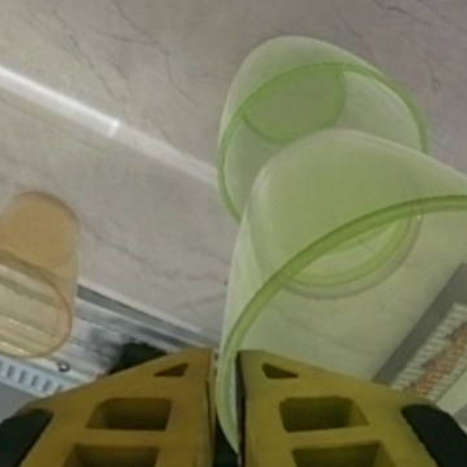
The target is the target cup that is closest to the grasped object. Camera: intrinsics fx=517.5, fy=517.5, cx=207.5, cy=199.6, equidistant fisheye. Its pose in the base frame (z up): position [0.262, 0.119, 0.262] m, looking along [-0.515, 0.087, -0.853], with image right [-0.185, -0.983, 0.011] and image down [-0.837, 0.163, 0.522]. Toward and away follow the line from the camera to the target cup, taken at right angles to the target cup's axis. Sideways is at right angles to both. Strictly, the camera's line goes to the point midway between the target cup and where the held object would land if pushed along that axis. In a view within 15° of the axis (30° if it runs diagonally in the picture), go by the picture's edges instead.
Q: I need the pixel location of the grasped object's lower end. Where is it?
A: [331, 210]

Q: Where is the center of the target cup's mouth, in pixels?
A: [326, 169]

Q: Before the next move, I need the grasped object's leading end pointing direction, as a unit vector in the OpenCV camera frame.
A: [0.01, -0.39, 0.92]

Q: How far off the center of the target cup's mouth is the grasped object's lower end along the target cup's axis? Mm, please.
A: 37 mm

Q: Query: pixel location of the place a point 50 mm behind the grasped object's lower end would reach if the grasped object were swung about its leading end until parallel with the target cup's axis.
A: [373, 323]

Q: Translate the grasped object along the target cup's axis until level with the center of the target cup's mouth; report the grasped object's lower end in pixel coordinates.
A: [310, 157]

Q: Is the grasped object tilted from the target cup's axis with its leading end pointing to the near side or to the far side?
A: Far side

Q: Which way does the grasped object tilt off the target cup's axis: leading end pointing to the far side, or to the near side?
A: Far side

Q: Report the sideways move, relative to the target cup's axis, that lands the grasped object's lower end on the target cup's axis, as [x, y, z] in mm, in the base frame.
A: [-6.5, -5.8, 0.0]

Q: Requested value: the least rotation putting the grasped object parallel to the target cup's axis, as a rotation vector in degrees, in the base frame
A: [-1, -9, 0]

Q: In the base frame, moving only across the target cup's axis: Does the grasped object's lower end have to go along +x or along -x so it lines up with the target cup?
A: -x

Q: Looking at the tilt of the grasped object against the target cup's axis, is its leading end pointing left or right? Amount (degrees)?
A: Left, 3°

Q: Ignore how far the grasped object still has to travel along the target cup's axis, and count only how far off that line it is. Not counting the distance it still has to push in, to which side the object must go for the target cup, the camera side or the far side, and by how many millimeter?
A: To the far side, 8 mm.

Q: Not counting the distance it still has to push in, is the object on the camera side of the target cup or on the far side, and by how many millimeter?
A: On the camera side, 8 mm.
